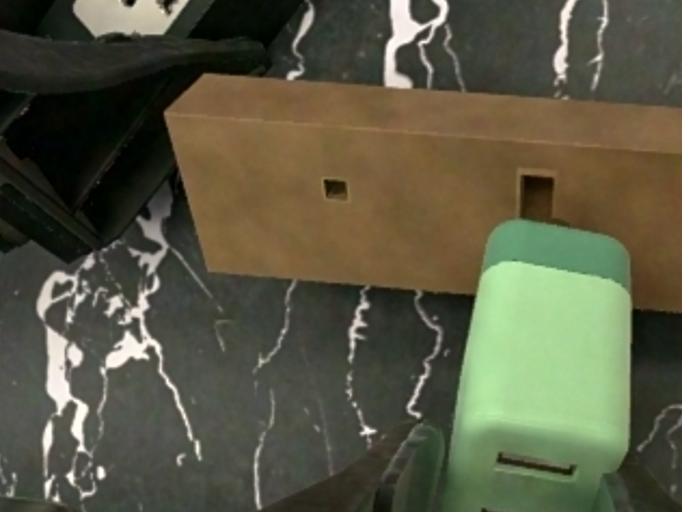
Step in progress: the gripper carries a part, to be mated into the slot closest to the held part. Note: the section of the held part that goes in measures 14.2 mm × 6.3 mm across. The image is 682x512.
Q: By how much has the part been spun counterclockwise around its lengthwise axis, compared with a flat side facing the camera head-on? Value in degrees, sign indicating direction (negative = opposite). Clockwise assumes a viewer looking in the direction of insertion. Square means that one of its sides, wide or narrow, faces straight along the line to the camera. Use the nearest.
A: -8
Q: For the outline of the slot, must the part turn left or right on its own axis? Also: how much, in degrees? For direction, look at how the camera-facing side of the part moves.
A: 9 deg left
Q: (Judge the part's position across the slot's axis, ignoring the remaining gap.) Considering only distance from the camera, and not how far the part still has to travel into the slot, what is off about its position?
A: It is too far from the camera
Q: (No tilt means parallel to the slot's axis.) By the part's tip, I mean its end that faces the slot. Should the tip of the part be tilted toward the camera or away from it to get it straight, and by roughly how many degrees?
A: Away from the camera, 7°
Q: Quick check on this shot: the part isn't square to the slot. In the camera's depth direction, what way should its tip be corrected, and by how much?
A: Away from the camera, 7°
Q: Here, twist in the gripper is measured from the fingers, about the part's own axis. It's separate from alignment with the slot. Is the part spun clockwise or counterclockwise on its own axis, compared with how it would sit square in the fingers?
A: Clockwise
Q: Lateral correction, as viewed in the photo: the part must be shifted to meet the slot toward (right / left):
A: Left
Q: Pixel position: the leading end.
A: (549, 241)
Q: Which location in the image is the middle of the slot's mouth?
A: (535, 205)
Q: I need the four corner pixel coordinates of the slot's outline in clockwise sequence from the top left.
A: (520, 174), (554, 177), (550, 235), (518, 232)
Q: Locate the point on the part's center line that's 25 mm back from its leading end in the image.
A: (541, 327)
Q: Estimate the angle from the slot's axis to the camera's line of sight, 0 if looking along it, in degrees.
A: 33
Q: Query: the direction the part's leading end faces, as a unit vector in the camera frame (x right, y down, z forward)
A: [0.09, -0.70, 0.71]
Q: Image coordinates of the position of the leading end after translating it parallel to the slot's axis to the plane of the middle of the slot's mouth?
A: (550, 231)
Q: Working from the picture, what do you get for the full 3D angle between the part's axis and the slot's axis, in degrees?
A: 7
